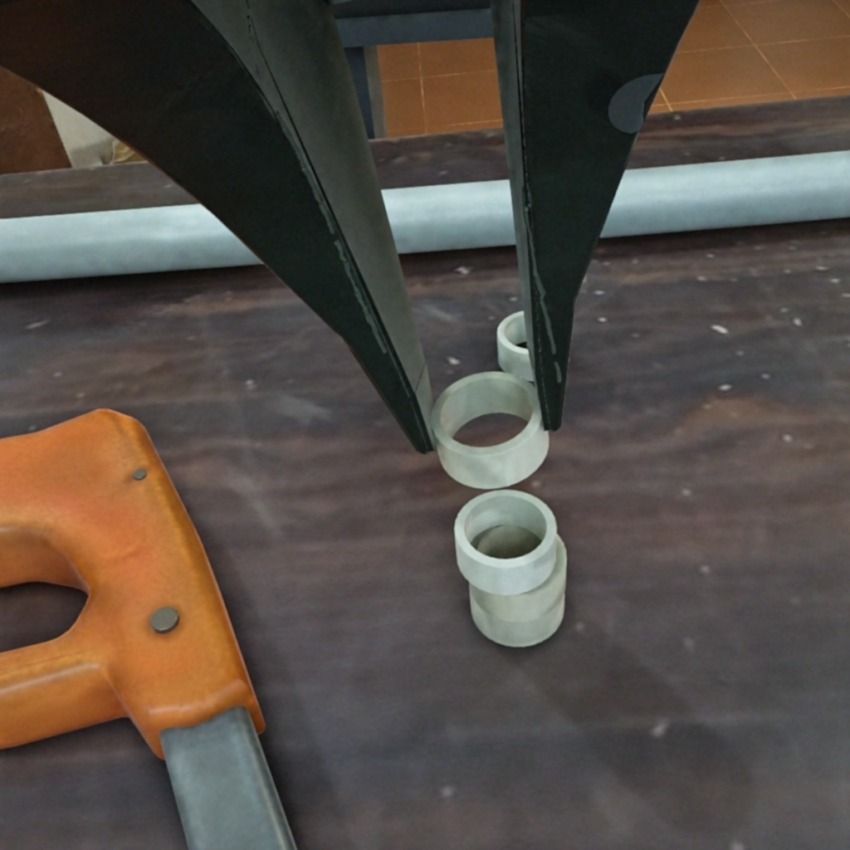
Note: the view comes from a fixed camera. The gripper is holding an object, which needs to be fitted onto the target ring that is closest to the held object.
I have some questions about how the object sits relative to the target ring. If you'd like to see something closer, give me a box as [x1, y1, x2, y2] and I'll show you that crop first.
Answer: [370, 390, 620, 640]
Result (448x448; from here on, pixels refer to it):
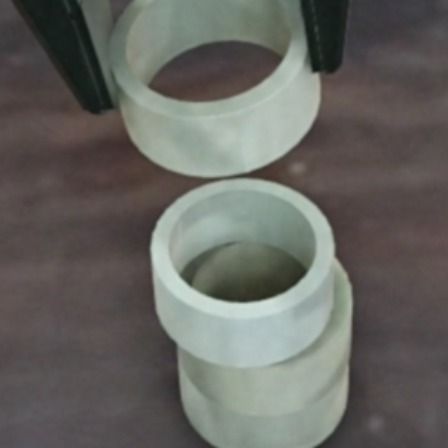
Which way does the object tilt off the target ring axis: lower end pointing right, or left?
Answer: Right
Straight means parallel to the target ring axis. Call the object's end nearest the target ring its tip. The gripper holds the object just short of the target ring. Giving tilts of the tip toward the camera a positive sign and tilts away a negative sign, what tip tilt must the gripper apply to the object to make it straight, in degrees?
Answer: +5°
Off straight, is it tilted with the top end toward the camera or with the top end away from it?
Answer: Top toward
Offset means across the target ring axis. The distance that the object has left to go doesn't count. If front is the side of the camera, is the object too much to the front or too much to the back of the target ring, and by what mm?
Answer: Too much to the back, 1 mm.
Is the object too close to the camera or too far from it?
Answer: Too far
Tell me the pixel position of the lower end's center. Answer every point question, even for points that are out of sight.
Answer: (221, 99)
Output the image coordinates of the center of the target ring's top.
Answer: (242, 244)
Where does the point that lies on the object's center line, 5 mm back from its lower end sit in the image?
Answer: (214, 69)
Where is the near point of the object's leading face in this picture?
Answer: (224, 178)
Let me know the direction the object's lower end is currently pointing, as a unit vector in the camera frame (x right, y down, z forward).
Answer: [0.19, 0.66, 0.73]
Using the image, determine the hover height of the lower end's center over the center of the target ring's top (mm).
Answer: 23 mm
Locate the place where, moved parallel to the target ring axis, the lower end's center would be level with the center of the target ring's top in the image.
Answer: (227, 237)
